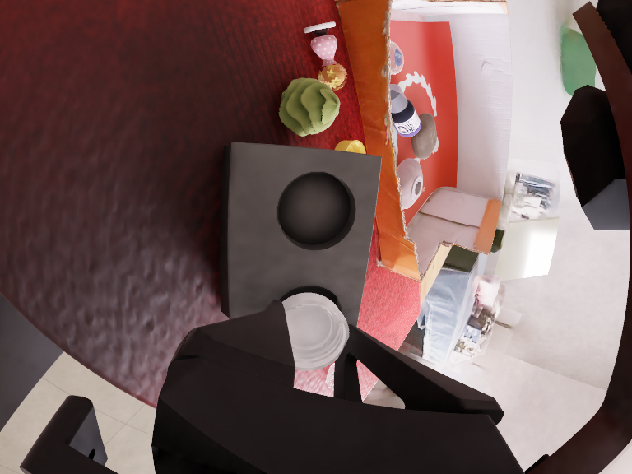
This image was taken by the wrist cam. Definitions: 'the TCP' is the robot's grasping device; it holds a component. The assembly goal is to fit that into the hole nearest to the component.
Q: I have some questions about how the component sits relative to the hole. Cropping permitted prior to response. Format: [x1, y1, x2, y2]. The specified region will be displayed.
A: [220, 230, 360, 370]
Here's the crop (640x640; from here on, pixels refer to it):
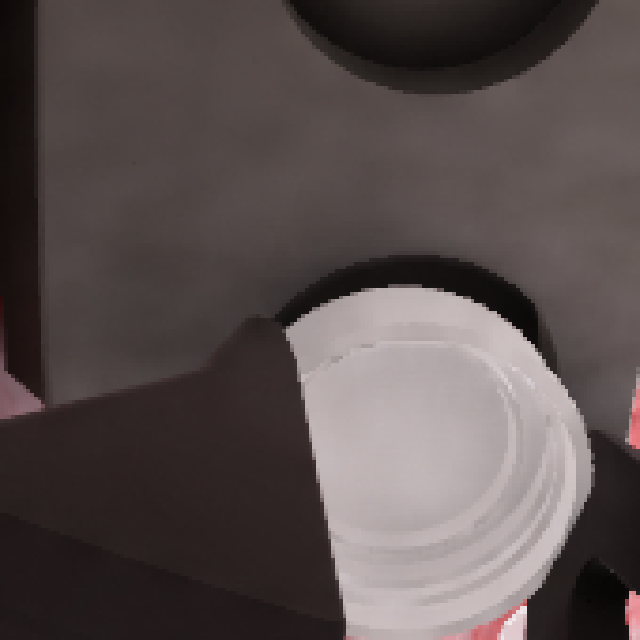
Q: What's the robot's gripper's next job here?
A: Swing the component's back end 9° further from the camera, pivoting on its leading end. Move the component 1.6 mm to the right. Then guide it straight in.
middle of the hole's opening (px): (402, 397)
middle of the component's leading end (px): (397, 431)
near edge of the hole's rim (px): (363, 261)
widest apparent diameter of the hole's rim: 321 px
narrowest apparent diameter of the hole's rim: 264 px
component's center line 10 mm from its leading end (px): (406, 475)
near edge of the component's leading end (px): (355, 288)
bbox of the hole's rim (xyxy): [241, 255, 558, 523]
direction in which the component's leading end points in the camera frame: [-0.12, -0.13, 0.98]
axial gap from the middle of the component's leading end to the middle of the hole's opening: 6.2 mm
